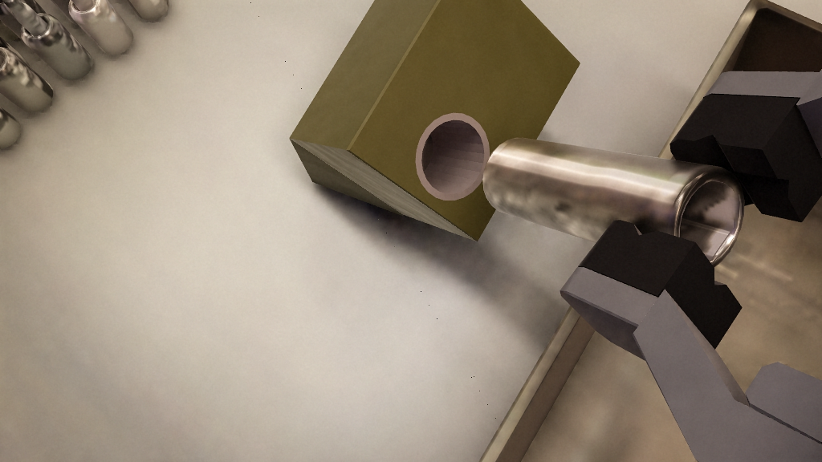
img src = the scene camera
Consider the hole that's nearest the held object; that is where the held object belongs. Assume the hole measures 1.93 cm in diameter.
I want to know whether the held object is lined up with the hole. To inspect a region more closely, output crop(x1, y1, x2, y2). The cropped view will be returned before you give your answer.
crop(362, 0, 822, 460)
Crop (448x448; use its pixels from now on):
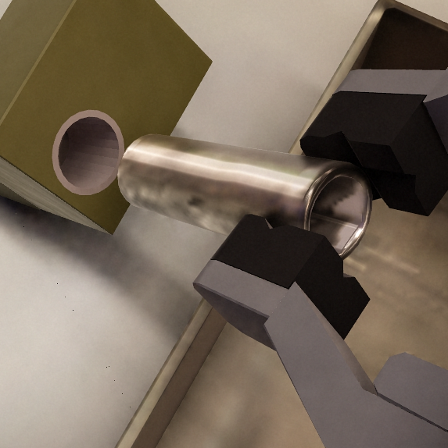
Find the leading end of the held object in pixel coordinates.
(146, 170)
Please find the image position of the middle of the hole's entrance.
(89, 153)
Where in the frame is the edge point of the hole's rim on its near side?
(58, 147)
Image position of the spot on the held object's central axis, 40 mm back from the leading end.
(289, 204)
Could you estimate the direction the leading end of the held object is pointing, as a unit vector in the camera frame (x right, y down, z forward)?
[-0.48, -0.22, 0.85]
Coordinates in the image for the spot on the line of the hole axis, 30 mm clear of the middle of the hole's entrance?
(160, 165)
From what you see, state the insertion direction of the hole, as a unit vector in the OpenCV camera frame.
[-0.47, -0.19, 0.86]
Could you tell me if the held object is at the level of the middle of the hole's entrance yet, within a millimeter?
no
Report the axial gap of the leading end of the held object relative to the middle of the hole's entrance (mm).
26 mm
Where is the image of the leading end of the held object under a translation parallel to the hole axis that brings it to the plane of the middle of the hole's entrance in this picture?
(87, 159)
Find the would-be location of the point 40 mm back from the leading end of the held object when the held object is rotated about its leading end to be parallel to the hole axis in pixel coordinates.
(289, 197)
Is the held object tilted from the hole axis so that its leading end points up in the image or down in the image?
up
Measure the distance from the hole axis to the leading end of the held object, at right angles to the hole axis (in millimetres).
2 mm
